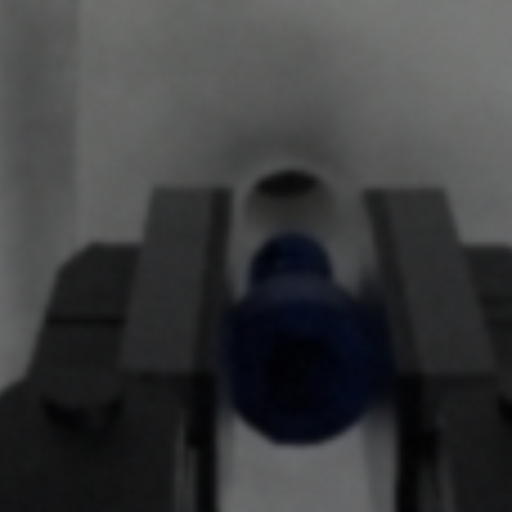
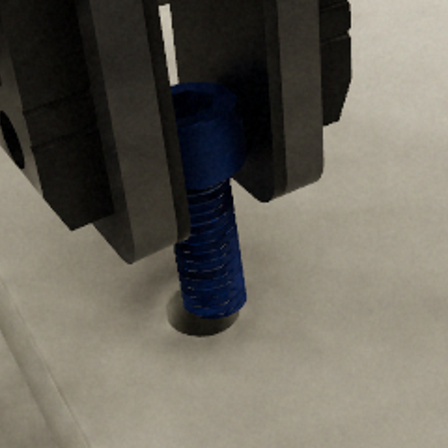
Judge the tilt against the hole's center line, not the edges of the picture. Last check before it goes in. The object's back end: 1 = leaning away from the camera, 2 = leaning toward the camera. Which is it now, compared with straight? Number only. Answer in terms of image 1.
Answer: 2
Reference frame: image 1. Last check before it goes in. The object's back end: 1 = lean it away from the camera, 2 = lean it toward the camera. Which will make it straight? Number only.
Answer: 1
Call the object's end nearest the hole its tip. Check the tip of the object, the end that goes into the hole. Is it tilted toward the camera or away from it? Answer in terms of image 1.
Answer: Away from it
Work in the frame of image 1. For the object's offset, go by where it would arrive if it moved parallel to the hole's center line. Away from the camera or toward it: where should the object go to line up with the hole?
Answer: Toward it
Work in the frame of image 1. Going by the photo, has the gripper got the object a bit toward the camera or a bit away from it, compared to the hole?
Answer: A bit away from the camera, 3.6 mm.
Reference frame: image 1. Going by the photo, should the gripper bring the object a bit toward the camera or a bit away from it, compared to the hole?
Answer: A bit toward the camera, 3.6 mm.
